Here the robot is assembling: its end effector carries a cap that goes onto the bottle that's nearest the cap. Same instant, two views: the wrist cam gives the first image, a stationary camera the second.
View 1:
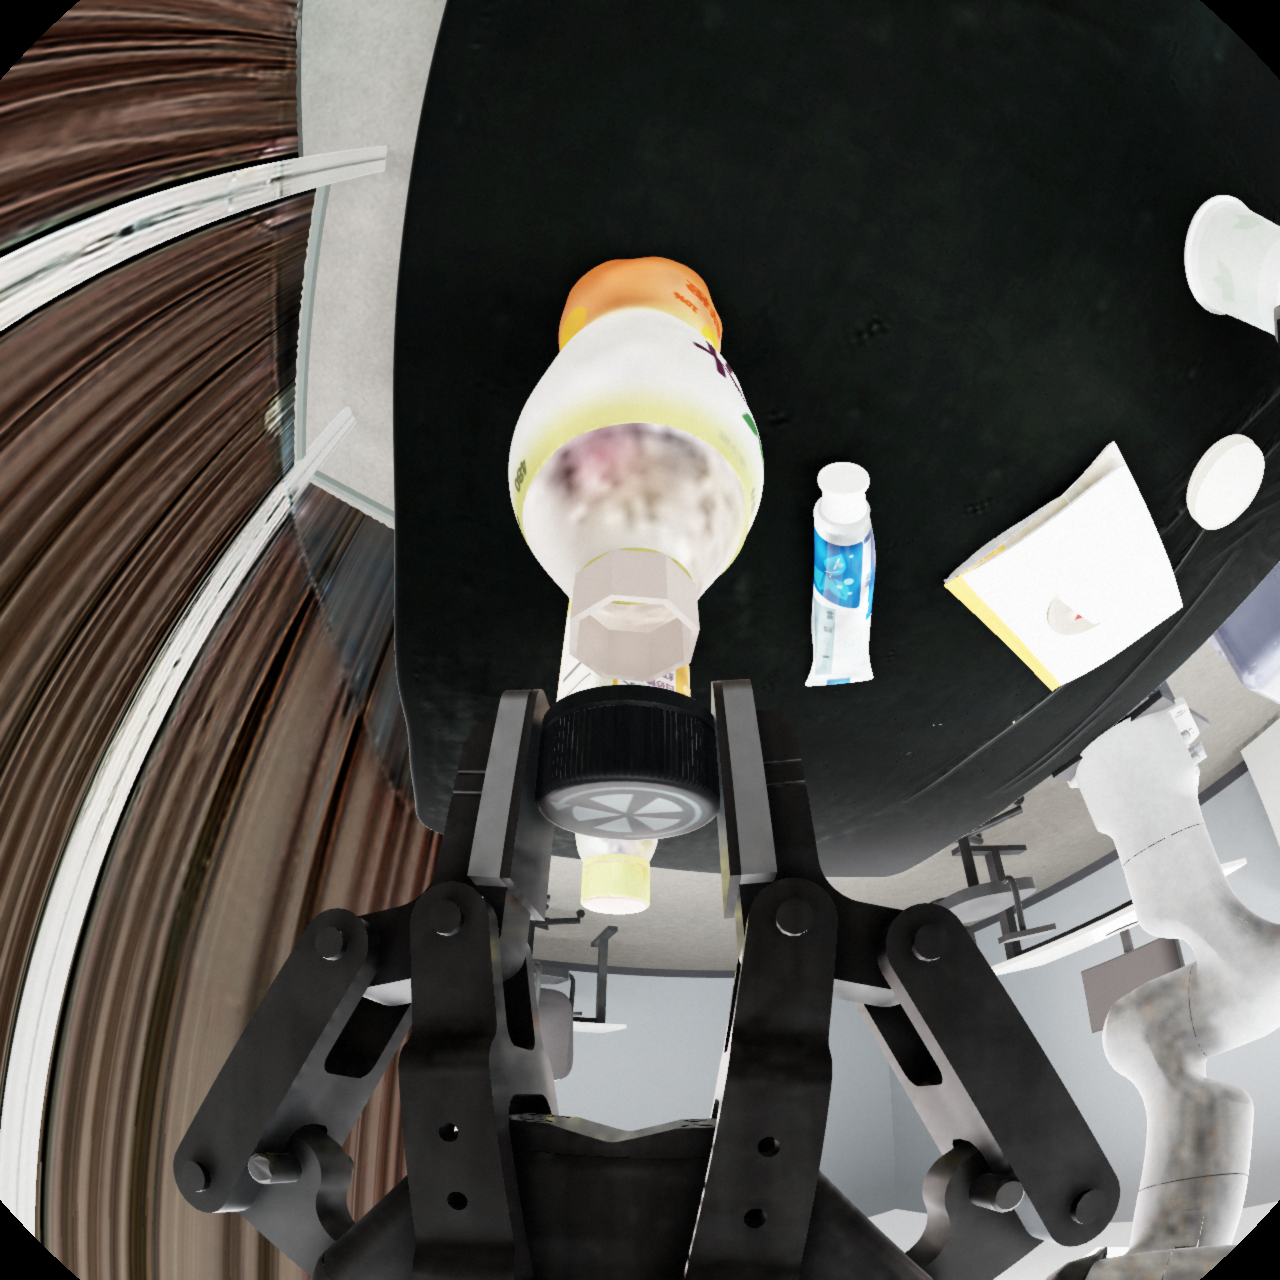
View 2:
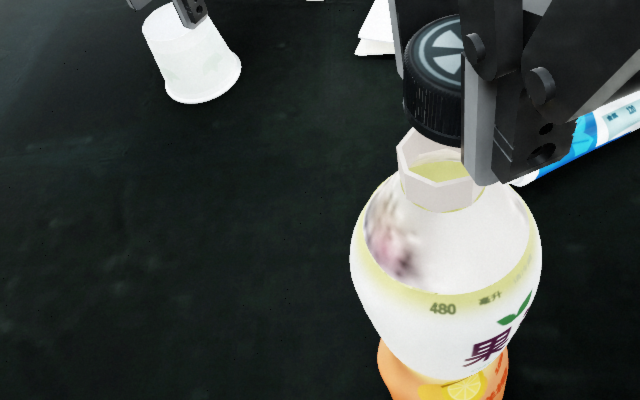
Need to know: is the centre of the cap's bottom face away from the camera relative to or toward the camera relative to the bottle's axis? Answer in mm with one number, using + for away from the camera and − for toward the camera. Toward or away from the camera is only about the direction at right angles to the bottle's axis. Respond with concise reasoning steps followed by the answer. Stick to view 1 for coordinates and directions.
View 1: leading end at (629, 731), bottle at (633, 642)
View 2: leading end at (465, 102), bottle at (442, 149)
Let g be the gap along the axis, d the offset away from view 1's camera, and s the offset to the right in view 1
s ≈ -0.2 mm
In view 1 it looks 16.1 mm out along the axis: 0.75 g + 0.66 d = 16.1
In view 2 it looks 5.8 mm across the axis (right is positive): 0.94 d - 0.34 s = 5.8
Solving: g = 16.1 mm, d = 6.1 mm
Answer: 6.1
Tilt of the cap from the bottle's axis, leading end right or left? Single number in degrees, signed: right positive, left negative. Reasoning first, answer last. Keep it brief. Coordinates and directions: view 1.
Leading end at (629, 731)
10 mm back along its center line: (628, 781)
If it were straight, that would be at (628, 779)
The difference has a component of 0.4 px right
At about 5.81 px/mm, that's 0.4 / 5.81 = 0.1 mm
Its rear end leans asin(0.1 / 10) = 1° that way, so its leading end points left
Answer: -1
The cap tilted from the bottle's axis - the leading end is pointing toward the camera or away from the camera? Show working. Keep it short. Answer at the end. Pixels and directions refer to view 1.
Leading end at (629, 731)
10 mm back along its center line: (628, 781)
If it were straight, that would be at (628, 779)
The difference has a component of 2.0 px away from the camera
At about 2.68 px/mm, that's 2.0 / 2.68 = 0.7 mm
Its rear end leans asin(0.7 / 10) = 4° that way, so its leading end points toward the camera
Answer: toward
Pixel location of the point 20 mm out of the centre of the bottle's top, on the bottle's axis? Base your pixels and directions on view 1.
(630, 731)
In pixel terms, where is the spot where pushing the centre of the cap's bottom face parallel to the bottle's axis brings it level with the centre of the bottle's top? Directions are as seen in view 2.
(463, 144)
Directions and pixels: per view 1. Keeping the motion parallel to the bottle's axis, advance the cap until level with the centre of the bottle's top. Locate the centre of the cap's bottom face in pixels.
(631, 662)
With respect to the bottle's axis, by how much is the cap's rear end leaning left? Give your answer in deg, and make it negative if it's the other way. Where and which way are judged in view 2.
-4
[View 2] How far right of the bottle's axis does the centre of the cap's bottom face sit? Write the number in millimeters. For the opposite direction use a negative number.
5.7
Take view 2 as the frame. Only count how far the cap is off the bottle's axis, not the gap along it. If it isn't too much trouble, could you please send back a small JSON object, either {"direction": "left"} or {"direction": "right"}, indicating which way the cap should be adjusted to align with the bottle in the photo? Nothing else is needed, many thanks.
{"direction": "left"}
